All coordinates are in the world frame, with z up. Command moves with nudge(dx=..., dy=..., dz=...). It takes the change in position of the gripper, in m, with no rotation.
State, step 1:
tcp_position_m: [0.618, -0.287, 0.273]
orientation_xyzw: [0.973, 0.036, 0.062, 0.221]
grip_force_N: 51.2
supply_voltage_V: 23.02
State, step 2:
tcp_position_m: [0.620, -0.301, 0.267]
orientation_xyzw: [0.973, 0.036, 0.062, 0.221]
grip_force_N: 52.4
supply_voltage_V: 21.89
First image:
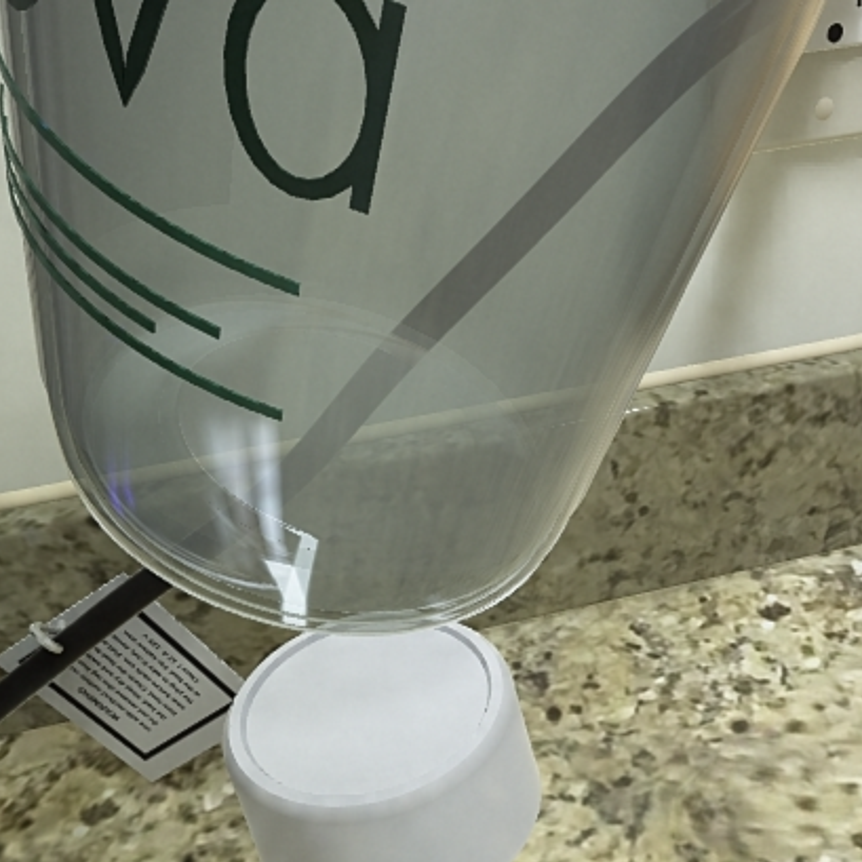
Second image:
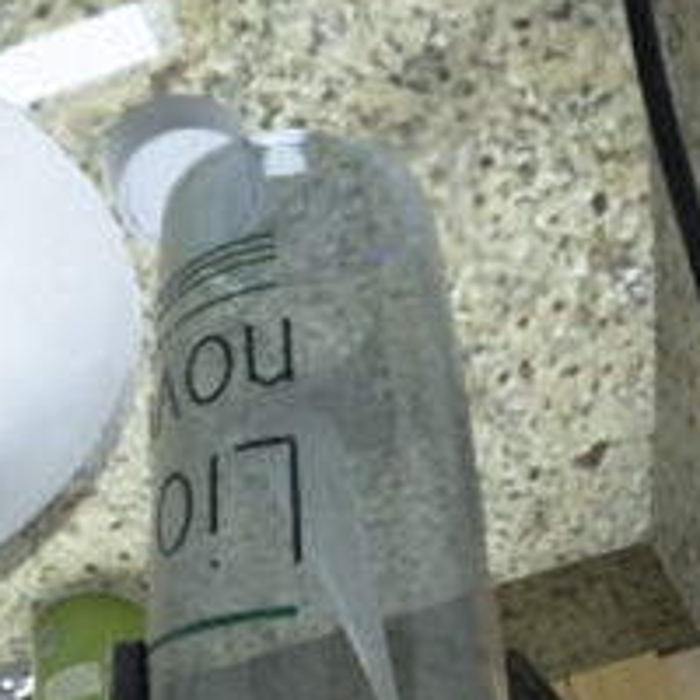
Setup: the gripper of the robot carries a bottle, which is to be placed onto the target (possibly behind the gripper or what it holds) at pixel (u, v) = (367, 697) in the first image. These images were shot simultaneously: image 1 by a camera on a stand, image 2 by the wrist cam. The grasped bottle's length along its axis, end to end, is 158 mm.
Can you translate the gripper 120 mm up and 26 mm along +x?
nudge(dx=0.026, dy=0.000, dz=0.120)
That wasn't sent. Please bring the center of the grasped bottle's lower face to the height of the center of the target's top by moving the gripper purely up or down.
nudge(dx=0.000, dy=0.000, dz=-0.021)
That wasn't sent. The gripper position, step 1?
[0.618, -0.287, 0.273]
